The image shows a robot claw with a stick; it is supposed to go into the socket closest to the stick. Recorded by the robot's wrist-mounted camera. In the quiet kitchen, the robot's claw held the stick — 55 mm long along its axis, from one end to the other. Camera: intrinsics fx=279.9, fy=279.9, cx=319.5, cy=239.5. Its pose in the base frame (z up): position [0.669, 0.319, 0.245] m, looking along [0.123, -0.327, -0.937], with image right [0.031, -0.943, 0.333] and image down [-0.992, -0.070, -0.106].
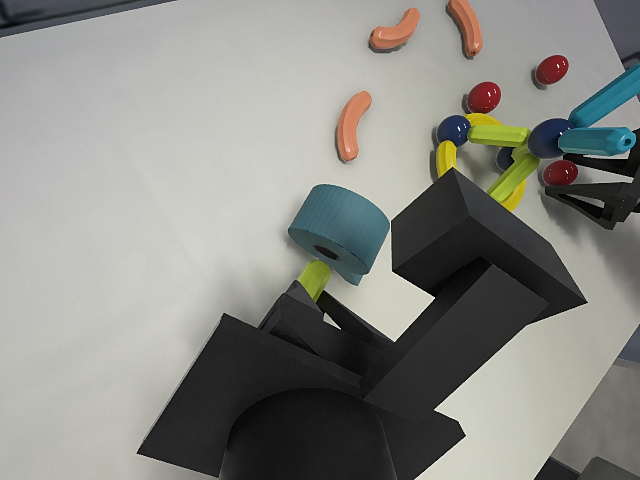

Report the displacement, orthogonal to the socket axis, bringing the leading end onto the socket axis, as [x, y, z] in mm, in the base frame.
[-0.1, -0.3, -3.5]

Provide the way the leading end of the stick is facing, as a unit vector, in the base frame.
[0.87, -0.42, 0.25]

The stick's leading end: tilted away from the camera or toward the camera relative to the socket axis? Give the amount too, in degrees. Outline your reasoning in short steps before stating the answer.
If it were straight, the stick would be seen about 79° from end-on
It's seen about 93° from end-on
Its tail end leans 93 - 79 = 14° away from the camera, so its leading end points toward the camera
Final answer: toward, 14 degrees

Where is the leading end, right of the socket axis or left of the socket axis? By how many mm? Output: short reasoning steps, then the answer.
Leading end at x=323, y=262, socket at x=327, y=252
Gap along the axis ≈ 8.3 mm
Pushed straight in, it lands at x=328, y=252
Its miss has a component of 1.0 px right
Scale that way ≈ 1.4 px/mm
Offset = 1.0 / 1.4 = 0.7 mm
Final answer: right, 0.7 mm

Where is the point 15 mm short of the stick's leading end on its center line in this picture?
x=312, y=280

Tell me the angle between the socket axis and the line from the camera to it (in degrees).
77 degrees

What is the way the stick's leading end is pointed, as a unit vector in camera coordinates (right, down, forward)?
[0.51, -0.86, 0.01]

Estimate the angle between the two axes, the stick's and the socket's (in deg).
14 degrees

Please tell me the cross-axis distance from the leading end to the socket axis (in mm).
3.5 mm
